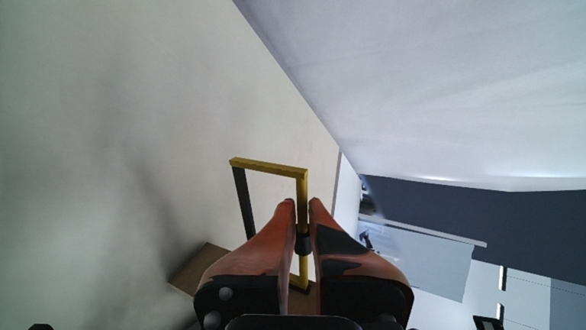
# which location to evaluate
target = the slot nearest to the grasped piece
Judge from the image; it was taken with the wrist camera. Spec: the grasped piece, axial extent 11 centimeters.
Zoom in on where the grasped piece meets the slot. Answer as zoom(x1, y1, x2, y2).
zoom(170, 110, 370, 310)
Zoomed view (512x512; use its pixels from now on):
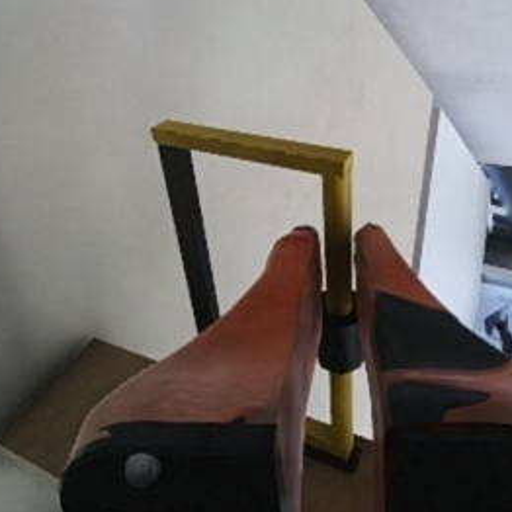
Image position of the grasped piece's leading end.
(276, 420)
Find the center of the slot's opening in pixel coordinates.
(280, 430)
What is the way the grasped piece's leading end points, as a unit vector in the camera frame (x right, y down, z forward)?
[0.04, 0.89, 0.45]
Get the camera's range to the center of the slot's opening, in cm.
19.0 cm
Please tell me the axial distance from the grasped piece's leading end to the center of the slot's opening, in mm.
2
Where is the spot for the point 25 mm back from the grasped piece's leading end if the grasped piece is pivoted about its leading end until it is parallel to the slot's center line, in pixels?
(264, 373)
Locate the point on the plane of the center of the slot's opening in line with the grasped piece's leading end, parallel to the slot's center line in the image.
(277, 424)
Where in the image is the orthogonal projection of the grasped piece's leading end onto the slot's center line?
(279, 426)
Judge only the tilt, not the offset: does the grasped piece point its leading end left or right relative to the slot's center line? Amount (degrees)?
5° left
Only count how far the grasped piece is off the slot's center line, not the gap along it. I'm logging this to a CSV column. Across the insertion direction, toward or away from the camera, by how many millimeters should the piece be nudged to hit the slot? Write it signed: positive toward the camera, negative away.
2
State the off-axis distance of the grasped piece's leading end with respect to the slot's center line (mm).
3
